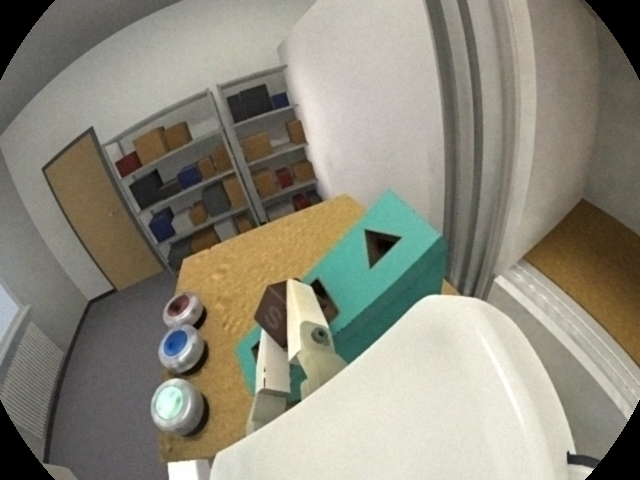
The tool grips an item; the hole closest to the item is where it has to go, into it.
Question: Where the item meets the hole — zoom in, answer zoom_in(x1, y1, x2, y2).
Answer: zoom_in(250, 240, 360, 350)
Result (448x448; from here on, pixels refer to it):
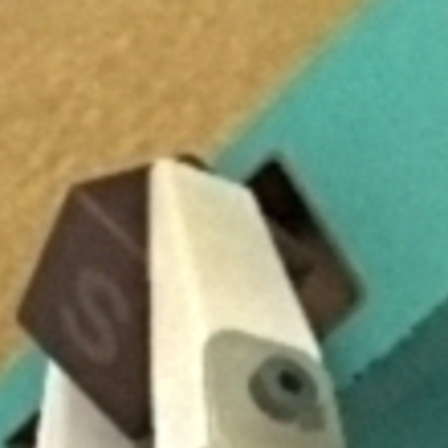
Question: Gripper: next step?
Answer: Tilt the item's tail end 21 deg up in the image and 7 deg away from the camera, pivoting on its leading end. Roll it 10 deg clockwise, as seen from its tail end. Move the item 1 mm down in the image and 2 mm towards the camera. Then push it straight in.
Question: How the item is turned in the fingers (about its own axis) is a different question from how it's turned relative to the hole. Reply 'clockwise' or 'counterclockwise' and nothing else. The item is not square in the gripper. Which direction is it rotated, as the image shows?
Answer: counterclockwise
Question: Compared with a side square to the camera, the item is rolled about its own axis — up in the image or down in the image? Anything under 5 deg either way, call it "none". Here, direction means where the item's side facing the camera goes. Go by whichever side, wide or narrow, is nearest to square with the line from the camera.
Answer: Up
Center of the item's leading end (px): (218, 267)
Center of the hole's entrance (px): (254, 280)
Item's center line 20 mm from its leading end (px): (146, 298)
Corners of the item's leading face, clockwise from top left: (192, 147), (322, 259), (244, 382), (129, 273)
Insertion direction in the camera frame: [0.61, 0.31, 0.73]
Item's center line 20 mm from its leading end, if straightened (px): (139, 253)
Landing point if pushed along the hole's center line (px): (245, 272)
